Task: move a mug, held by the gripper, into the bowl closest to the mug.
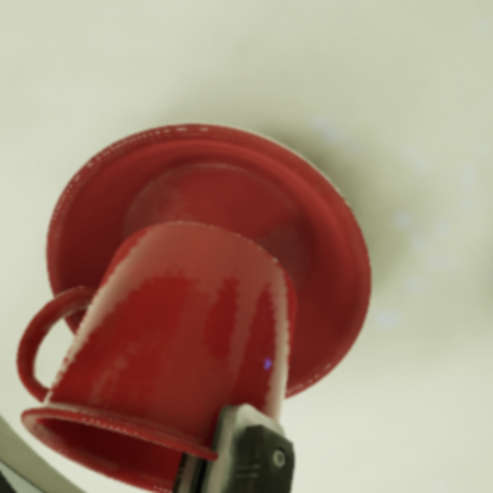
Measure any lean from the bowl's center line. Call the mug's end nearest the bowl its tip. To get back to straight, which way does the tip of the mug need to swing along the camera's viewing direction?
Away from the camera
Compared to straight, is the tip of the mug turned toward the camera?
Yes
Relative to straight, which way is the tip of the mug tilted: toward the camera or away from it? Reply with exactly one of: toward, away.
toward
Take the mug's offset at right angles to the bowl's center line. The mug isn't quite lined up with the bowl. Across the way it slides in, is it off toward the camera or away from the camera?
toward
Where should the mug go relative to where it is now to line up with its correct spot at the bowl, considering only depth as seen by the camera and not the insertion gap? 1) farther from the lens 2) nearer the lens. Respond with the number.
1
